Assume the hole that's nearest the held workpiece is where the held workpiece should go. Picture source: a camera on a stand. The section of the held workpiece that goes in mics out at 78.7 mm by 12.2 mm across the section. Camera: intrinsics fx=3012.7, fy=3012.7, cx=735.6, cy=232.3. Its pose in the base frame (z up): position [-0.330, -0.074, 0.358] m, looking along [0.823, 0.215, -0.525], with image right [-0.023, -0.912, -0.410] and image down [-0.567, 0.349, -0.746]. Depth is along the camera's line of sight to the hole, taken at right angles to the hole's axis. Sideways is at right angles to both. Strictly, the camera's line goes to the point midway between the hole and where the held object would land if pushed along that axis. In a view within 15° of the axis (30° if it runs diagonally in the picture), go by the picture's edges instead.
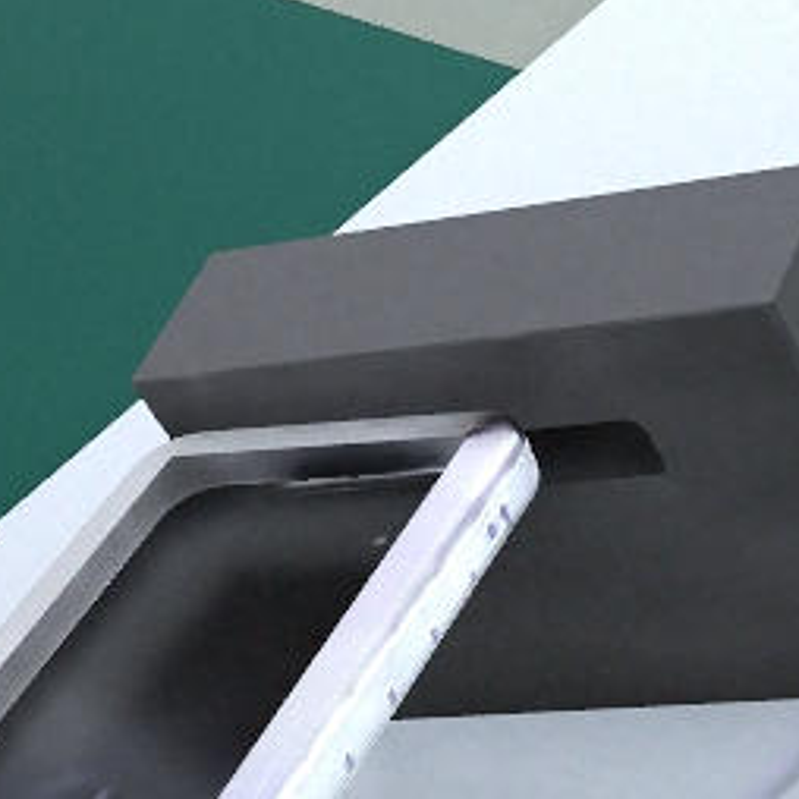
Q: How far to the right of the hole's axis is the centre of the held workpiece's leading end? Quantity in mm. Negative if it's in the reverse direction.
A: -17
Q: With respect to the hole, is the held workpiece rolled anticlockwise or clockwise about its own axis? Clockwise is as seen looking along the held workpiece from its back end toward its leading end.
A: clockwise
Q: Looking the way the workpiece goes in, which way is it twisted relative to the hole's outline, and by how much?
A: Clockwise, 2.9°
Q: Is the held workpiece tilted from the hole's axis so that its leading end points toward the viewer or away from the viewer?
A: away
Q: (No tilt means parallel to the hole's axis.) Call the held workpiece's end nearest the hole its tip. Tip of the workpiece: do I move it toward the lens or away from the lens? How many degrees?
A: Toward the lens, 6.5°
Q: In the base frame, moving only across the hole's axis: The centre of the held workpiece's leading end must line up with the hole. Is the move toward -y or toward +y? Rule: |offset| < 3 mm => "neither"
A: -y
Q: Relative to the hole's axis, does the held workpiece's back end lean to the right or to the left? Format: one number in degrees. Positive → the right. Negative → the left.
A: -5.4
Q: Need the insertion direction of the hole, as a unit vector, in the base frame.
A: [0.94, -0.35, 0.00]
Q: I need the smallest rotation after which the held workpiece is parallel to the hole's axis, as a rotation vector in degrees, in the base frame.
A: [-3, -8, -1]
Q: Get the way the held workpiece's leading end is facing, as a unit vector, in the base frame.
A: [0.93, -0.33, -0.15]
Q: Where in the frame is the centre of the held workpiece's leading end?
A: x=353, y=444
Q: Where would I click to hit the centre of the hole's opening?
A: x=457, y=465
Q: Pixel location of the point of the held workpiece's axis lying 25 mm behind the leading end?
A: x=287, y=534
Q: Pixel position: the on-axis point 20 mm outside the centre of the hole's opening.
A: x=414, y=550
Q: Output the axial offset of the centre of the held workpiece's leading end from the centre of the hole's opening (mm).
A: 3
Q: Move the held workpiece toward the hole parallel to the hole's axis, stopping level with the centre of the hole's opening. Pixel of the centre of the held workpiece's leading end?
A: x=359, y=433
